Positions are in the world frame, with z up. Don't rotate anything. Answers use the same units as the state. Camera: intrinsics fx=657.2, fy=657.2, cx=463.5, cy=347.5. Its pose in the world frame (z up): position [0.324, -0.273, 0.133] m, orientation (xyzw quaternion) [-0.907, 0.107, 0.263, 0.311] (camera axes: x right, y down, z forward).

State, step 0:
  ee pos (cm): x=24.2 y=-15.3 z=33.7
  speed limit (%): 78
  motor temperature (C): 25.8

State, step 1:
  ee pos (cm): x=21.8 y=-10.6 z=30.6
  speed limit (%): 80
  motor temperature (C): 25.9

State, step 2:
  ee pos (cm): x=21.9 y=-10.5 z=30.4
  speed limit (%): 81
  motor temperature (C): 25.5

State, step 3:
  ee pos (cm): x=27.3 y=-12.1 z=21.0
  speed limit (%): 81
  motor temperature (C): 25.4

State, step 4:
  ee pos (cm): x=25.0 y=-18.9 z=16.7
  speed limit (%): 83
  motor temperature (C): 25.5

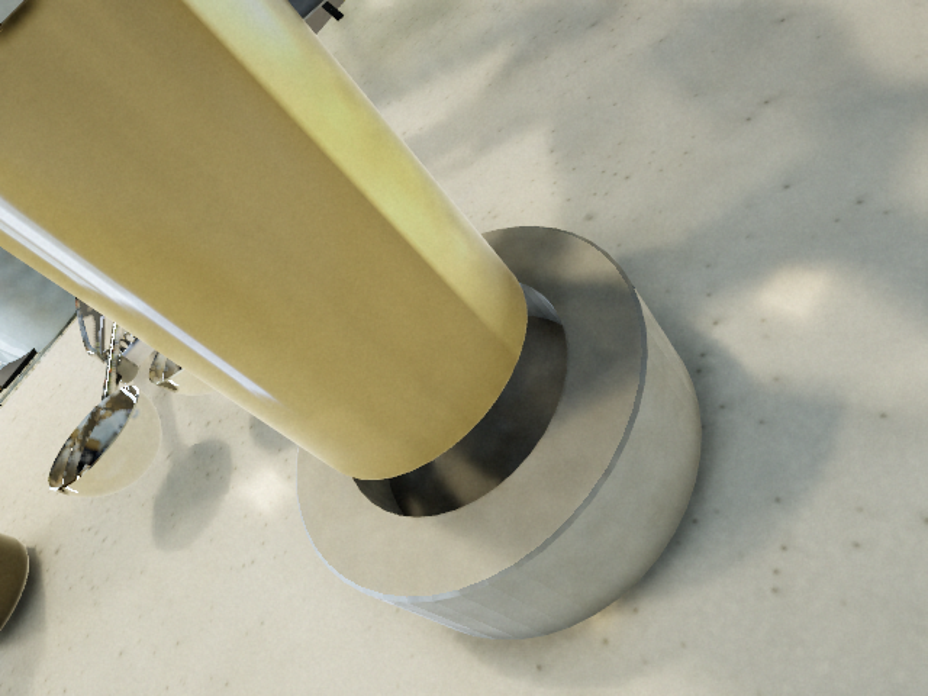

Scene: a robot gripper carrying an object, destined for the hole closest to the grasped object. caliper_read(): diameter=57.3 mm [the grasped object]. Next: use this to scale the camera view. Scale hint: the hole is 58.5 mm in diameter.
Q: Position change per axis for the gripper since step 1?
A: x=3.2 y=-8.3 z=-13.9
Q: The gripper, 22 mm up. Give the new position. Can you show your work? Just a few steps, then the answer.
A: Now at x=25.0 y=-18.9 z=16.7
Move by x=0.0 y=0.0 z=2.2
x: 25.0 + 0.0 = 25.0
y: -18.9 + 0.0 = -18.9
z: 16.7 + 2.2 = 18.9
Final answer: x=25.0 y=-18.9 z=18.9
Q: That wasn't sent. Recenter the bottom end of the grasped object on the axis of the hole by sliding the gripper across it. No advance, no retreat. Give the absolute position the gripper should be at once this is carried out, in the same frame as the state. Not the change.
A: x=25.4 y=-19.4 z=16.7
